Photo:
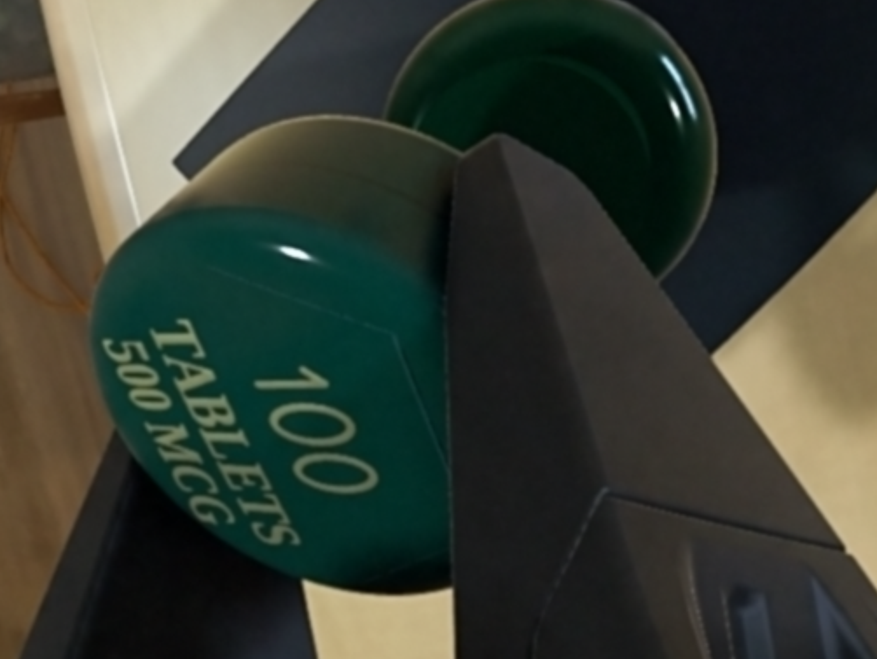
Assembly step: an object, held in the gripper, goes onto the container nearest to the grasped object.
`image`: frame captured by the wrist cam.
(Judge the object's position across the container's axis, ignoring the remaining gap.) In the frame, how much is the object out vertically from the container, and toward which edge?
5.3 mm, toward the bottom edge
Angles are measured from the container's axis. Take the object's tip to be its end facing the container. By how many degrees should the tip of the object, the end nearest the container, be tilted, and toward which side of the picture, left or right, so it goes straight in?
9° to the left
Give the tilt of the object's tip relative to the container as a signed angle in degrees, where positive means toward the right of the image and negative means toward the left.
+9°
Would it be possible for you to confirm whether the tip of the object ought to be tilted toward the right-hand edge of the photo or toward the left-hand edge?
It ought to be tilted toward the left-hand edge.
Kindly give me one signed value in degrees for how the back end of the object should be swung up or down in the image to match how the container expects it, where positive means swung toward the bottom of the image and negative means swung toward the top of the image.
-21°
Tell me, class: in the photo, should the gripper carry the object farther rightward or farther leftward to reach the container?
It should carry it farther rightward.
